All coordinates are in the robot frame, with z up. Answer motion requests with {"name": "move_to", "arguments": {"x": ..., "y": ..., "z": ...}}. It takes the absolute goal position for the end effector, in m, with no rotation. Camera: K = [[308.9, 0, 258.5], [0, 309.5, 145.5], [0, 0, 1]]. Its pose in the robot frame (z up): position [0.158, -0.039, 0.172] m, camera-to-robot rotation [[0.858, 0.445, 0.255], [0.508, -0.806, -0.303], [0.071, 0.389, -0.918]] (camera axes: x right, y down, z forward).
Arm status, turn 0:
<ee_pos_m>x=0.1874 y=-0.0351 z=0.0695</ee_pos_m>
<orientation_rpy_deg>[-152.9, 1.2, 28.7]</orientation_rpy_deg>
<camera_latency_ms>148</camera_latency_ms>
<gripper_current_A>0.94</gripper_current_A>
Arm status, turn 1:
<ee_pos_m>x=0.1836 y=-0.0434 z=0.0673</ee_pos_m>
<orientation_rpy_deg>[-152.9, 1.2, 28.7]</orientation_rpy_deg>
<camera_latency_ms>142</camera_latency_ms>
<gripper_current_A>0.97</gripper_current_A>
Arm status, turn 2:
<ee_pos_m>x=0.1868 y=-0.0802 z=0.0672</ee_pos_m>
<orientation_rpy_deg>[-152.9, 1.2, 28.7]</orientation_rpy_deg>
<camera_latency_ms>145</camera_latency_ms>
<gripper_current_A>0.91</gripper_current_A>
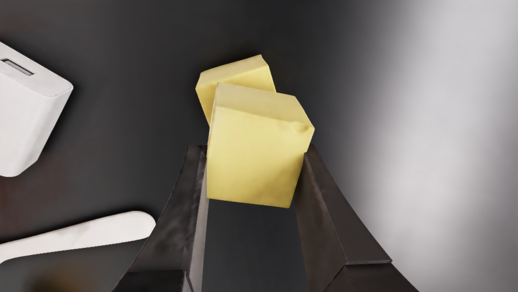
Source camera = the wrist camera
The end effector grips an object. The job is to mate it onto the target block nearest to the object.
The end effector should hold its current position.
{"name": "move_to", "arguments": {"x": 0.1868, "y": -0.0802, "z": 0.0672}}

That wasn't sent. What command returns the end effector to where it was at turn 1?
{"name": "move_to", "arguments": {"x": 0.1836, "y": -0.0434, "z": 0.0673}}

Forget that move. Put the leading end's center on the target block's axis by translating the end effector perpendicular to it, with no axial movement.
{"name": "move_to", "arguments": {"x": 0.1825, "y": -0.0782, "z": 0.0672}}

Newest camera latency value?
145 ms
